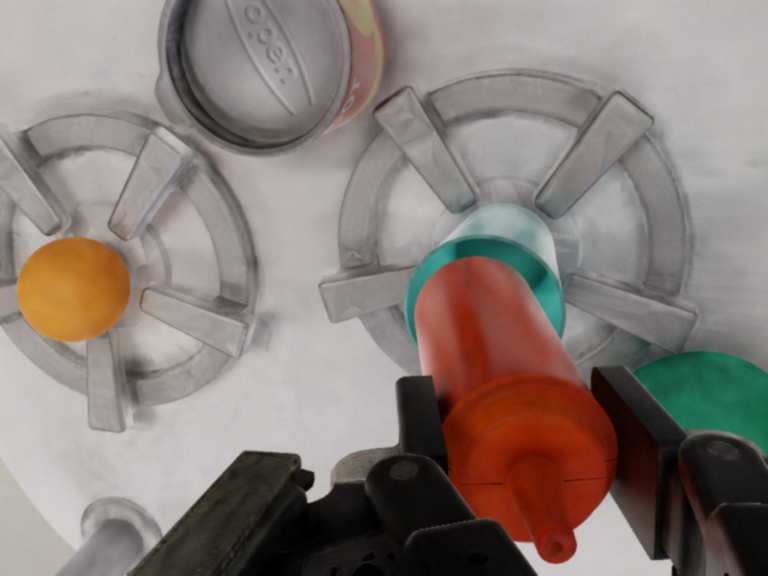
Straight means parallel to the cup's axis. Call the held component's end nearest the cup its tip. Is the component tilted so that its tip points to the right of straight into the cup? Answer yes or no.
no

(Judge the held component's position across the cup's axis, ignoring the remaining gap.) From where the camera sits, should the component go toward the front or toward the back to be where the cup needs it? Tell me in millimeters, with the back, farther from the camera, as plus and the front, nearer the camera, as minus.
+3 mm

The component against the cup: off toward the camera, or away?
toward the camera

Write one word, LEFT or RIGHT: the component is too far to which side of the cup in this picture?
LEFT

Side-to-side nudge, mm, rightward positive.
2 mm

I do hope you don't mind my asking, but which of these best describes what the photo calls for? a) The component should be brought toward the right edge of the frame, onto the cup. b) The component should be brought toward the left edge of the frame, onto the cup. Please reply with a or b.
a

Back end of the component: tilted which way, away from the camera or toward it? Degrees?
Toward the camera, 5°
